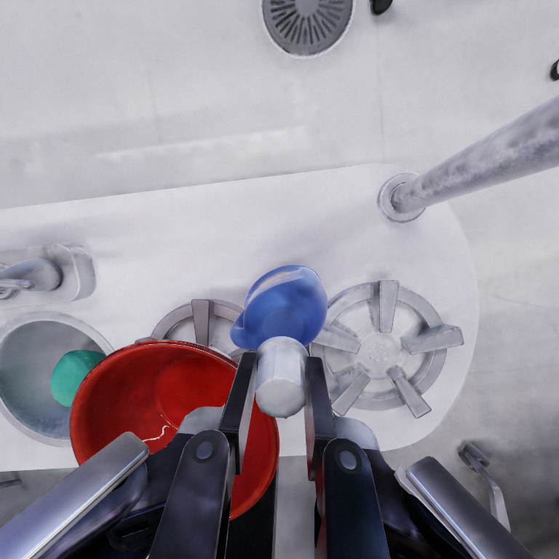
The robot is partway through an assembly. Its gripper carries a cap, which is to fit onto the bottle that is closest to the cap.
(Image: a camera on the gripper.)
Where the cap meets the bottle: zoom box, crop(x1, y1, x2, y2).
crop(220, 280, 360, 420)
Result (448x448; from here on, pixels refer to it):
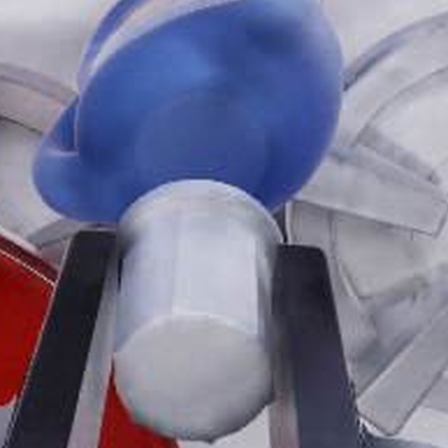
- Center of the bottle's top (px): (198, 155)
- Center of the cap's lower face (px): (197, 254)
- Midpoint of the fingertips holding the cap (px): (195, 289)
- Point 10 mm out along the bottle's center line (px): (197, 178)
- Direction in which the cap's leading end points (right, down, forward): [0.03, -0.28, 0.96]
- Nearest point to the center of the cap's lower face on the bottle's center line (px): (195, 199)
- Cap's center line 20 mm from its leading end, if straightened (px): (192, 336)
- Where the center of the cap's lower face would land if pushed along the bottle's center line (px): (200, 203)
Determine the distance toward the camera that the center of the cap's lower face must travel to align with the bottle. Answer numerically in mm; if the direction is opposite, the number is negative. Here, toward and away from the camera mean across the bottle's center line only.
9
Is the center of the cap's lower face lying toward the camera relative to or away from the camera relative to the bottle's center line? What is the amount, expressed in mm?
Away, 9 mm
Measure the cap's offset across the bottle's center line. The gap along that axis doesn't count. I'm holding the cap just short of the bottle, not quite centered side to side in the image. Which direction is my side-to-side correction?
Leftward.
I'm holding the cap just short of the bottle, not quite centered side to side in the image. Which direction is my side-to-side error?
Rightward.
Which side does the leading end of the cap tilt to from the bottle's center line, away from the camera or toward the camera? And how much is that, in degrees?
Toward, 8 degrees
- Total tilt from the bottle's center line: 8 degrees
